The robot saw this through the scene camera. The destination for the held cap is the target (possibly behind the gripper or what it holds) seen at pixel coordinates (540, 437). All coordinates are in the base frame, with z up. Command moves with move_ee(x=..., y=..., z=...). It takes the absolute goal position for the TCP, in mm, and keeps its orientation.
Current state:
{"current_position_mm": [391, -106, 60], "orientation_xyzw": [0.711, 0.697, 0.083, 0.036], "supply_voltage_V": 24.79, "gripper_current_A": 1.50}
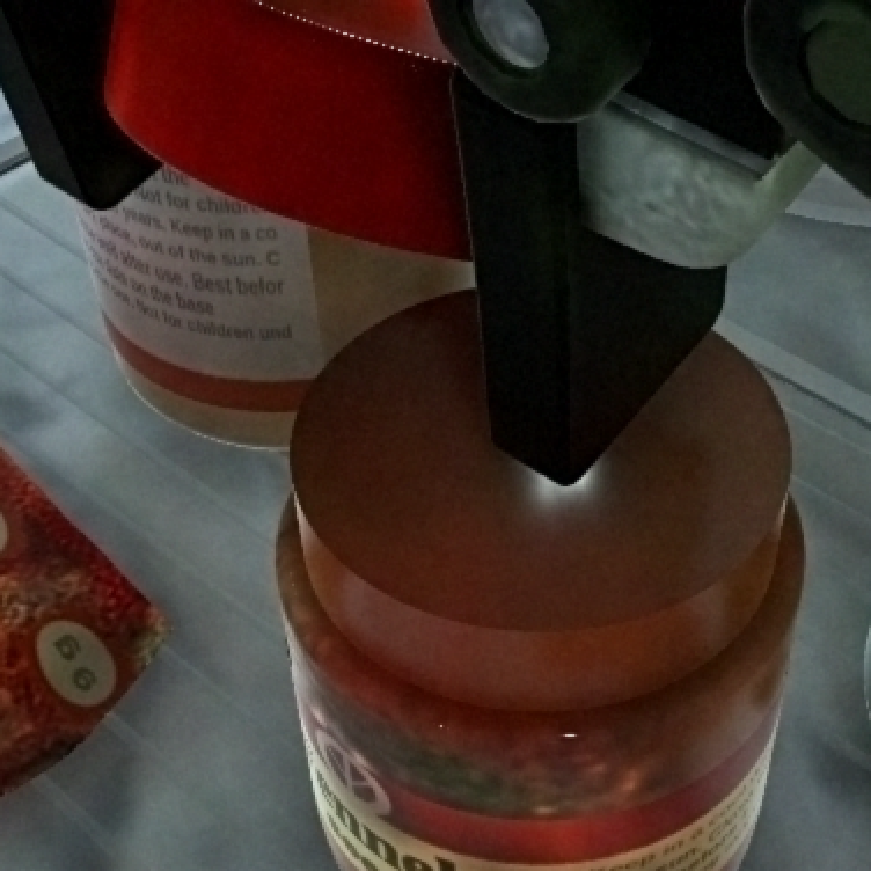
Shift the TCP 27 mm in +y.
move_ee(x=391, y=-79, z=60)
